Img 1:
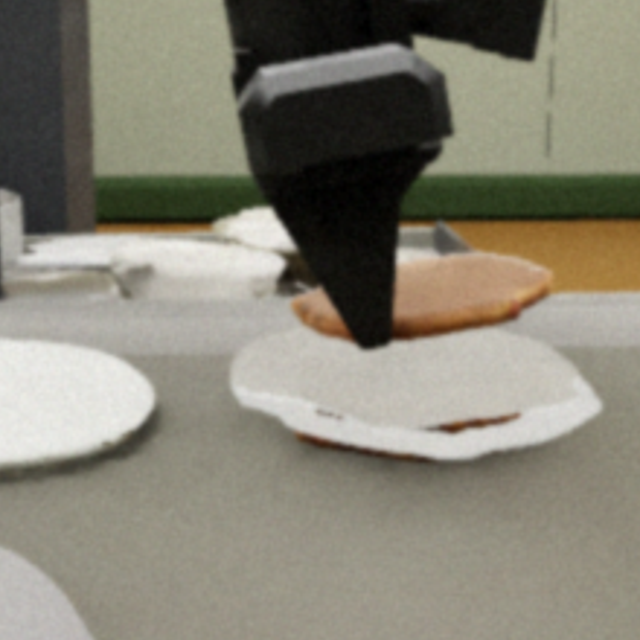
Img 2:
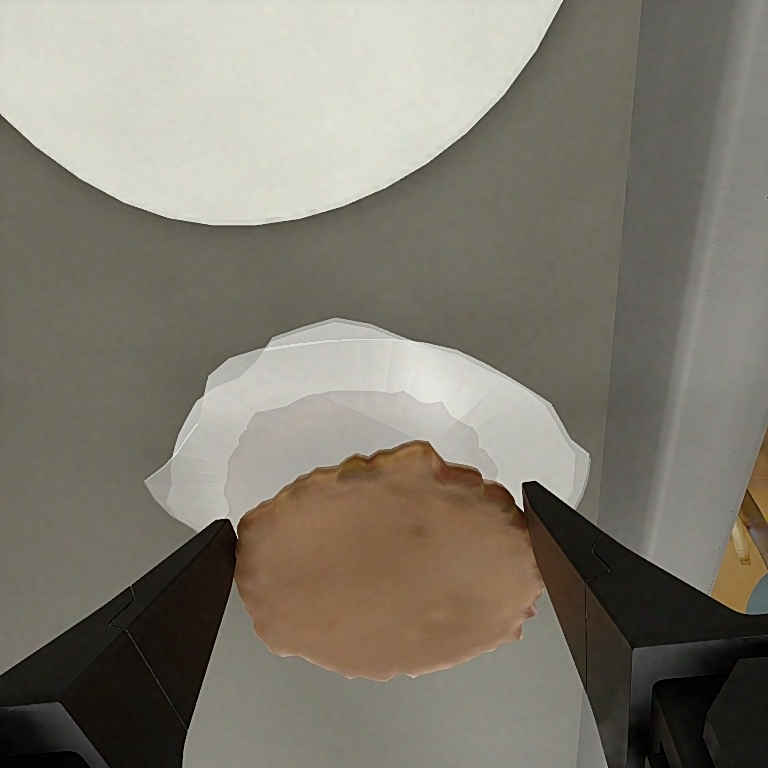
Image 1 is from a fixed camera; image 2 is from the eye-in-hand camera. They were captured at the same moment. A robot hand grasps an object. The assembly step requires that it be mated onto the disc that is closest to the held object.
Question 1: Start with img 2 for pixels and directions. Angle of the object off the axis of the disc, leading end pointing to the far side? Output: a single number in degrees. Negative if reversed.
10
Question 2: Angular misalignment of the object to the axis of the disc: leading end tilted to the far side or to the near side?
far side
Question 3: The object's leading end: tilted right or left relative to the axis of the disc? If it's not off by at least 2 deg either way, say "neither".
neither
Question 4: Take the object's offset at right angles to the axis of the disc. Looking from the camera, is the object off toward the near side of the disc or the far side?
Far side
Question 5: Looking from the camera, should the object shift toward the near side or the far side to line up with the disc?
Near side
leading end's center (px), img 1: (420, 304)
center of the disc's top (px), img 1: (404, 362)
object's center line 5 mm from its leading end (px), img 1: (418, 291)
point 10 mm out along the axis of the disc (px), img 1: (405, 336)
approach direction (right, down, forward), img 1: [-0.01, 0.97, 0.23]
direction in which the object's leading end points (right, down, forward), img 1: [0.16, 0.96, 0.23]
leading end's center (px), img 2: (385, 567)
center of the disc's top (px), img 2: (367, 499)
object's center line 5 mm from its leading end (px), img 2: (385, 580)
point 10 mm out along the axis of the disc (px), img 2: (366, 526)
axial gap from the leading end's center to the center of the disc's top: 20.9 mm
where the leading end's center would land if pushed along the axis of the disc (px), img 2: (385, 509)
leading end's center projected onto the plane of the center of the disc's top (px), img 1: (419, 358)
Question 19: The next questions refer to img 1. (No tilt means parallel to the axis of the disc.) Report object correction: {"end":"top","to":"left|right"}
{"end":"top","to":"right"}
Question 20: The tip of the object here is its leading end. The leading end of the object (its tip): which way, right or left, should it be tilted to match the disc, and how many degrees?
Left, 10°
